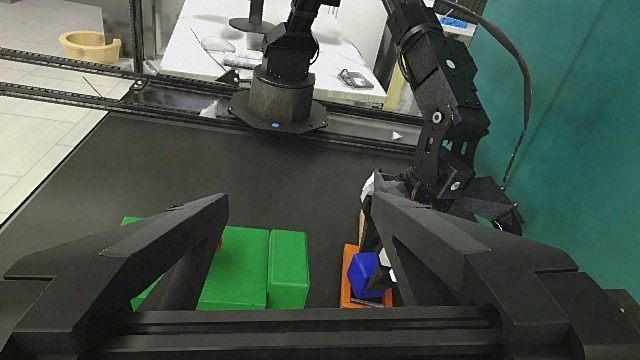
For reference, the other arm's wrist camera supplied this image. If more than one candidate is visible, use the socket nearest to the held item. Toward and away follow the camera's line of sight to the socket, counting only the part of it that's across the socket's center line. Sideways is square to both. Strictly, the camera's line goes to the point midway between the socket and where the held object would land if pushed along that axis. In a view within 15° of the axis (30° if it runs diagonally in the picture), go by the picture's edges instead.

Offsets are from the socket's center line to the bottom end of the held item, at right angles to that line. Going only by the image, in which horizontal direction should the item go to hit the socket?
Rightward

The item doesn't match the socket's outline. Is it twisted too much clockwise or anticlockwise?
anticlockwise

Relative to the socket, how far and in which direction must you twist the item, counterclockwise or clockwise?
Twist it 22° clockwise.

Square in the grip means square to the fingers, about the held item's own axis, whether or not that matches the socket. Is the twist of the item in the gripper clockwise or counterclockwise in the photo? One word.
counterclockwise

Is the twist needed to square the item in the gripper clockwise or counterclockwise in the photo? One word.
clockwise
